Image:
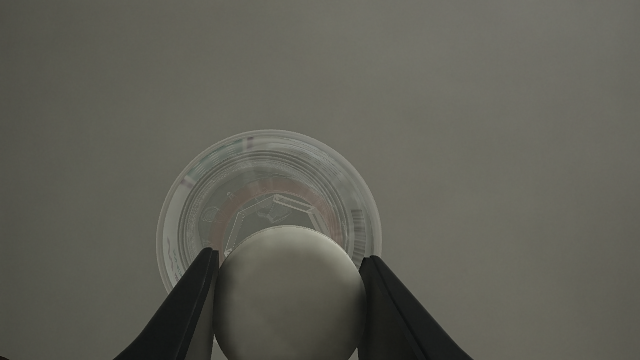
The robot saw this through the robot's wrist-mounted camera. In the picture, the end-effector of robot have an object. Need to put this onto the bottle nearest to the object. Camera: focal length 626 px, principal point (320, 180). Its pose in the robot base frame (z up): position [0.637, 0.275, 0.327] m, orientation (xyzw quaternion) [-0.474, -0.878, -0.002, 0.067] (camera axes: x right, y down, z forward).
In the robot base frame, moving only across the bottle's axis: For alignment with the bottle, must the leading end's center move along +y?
No

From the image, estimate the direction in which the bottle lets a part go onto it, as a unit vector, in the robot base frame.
[0.00, 0.00, -1.00]

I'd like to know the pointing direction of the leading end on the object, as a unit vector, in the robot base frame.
[-0.06, -0.02, -1.00]

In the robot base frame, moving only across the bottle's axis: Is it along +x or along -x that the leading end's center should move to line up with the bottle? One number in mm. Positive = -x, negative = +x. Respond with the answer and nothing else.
7.1

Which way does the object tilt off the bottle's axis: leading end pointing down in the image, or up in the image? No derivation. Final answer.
Up

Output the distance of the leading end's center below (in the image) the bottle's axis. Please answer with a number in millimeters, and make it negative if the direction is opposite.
8.9

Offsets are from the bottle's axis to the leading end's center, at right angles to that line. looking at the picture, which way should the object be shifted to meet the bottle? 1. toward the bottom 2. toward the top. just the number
2

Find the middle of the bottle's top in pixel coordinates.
(280, 249)

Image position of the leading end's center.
(287, 298)

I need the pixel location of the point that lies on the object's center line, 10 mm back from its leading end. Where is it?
(290, 309)

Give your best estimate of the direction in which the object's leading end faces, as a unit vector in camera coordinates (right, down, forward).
[-0.10, -0.01, 0.99]

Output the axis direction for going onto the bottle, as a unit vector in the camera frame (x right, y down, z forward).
[-0.12, 0.06, 0.99]

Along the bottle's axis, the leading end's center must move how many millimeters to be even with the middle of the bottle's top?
Unclear when looking along the axis: roughly 4 to 18 mm. A look from the side would help.

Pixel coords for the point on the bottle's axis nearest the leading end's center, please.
(283, 252)

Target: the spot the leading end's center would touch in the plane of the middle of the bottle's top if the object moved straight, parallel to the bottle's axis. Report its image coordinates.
(283, 291)
